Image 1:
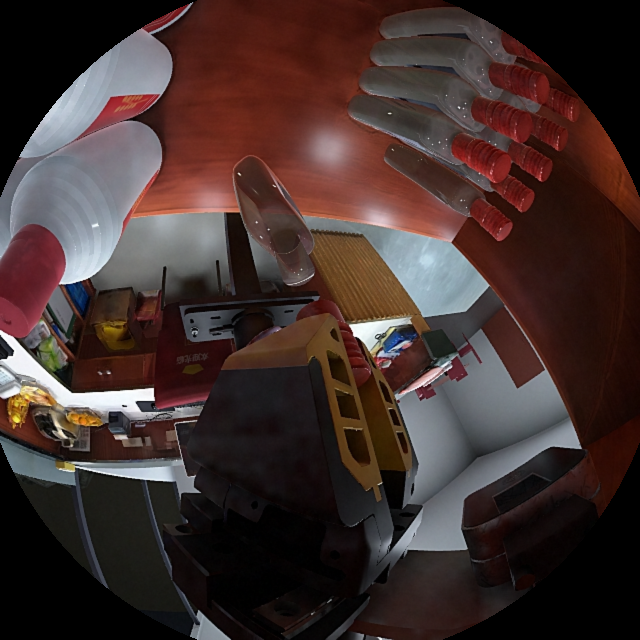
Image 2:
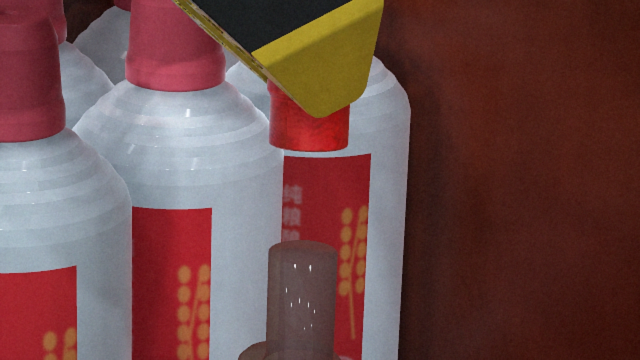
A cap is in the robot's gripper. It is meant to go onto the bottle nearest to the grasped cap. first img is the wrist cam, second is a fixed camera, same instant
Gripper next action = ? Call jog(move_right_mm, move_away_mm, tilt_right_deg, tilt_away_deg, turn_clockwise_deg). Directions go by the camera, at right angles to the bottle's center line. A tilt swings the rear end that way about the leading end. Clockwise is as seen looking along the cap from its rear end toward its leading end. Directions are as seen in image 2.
jog(-0.4, -0.3, 0, -8, 0)
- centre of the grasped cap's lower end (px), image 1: (317, 315)
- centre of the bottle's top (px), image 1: (298, 274)
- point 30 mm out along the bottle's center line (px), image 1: (316, 317)
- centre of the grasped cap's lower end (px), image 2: (308, 145)
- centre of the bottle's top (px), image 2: (303, 252)
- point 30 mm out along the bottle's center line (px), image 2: (306, 144)
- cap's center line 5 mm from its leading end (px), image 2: (309, 126)
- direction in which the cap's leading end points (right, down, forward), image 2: [-0.04, 0.98, 0.19]
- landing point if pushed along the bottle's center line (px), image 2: (304, 251)
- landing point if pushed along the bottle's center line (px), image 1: (299, 273)
